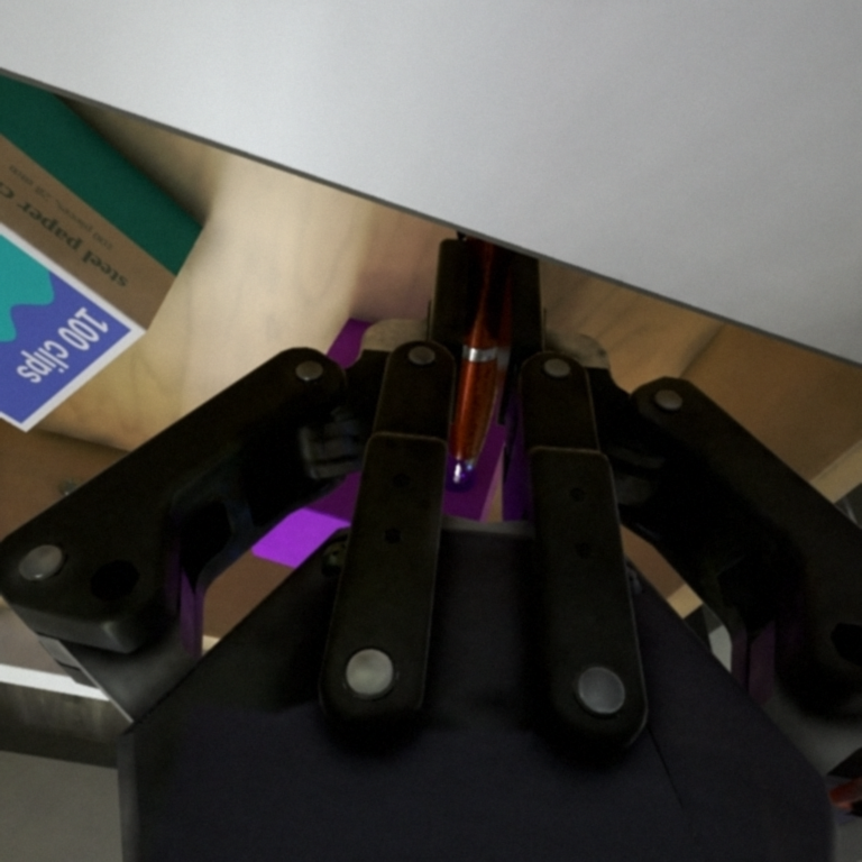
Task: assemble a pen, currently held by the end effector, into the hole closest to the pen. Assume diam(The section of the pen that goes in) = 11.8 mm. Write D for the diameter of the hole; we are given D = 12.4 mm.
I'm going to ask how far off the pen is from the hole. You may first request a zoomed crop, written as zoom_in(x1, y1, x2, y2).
zoom_in(380, 370, 550, 540)
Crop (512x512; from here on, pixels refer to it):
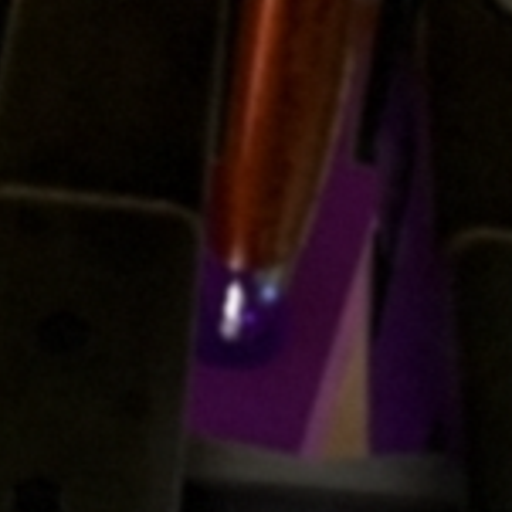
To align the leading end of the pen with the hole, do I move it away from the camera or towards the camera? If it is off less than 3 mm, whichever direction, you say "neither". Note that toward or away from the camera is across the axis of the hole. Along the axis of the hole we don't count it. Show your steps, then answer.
Leading end at (237,329), hole at (232,322)
Gap along the axis ≈ 4.5 mm
Pushed straight in, it lands at (233,357)
Its miss has a component of 35.3 px towards the camera
Scale that way ≈ 7.67 px/mm
Offset = 35.3 / 7.67 = 4.6 mm
So: away
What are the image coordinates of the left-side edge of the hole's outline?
(172,313)
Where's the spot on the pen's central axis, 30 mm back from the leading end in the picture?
(268,122)
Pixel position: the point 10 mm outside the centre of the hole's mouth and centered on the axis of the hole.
(242,258)
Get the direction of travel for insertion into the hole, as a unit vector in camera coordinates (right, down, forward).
[-0.06, 0.68, 0.73]
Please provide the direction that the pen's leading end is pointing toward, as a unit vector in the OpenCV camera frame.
[-0.06, 0.67, 0.74]
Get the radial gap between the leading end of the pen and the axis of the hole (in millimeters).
4.6 mm
